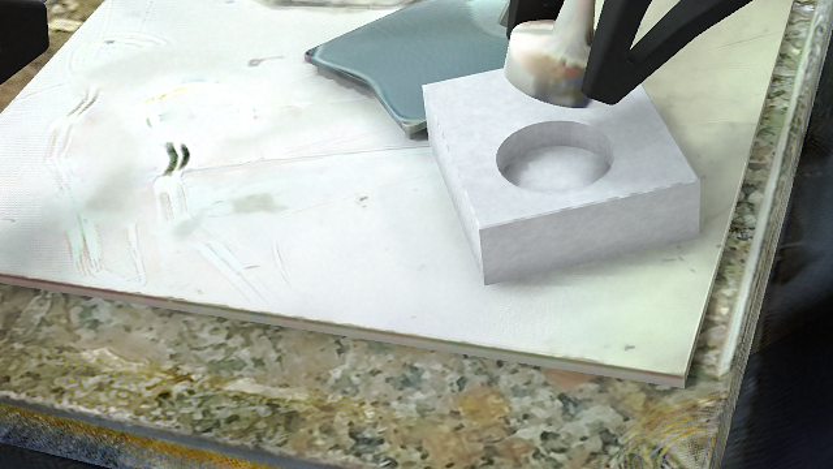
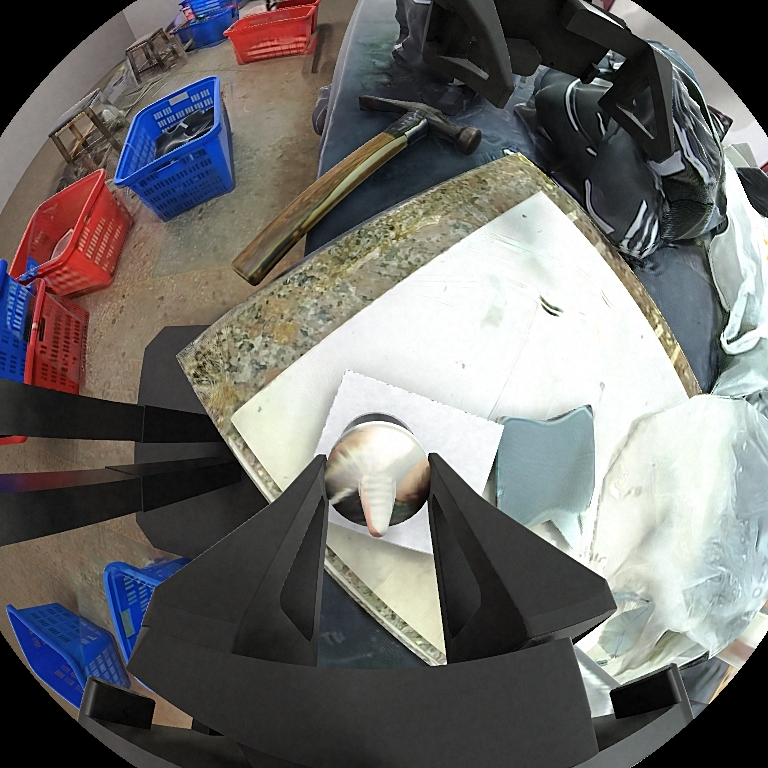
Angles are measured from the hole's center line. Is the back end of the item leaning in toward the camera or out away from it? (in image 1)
away

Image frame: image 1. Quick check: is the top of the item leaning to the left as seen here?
No.

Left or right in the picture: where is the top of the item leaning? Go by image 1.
Right

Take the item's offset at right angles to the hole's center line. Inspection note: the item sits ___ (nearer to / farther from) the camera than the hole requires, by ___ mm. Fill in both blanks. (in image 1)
Farther from, 2.3 mm

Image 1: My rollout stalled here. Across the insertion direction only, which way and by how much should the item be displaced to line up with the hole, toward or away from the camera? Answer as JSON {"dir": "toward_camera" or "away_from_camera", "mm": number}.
{"dir": "toward_camera", "mm": 2.3}

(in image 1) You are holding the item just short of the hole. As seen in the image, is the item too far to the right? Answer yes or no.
Yes

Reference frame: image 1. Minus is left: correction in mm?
-3.2 mm
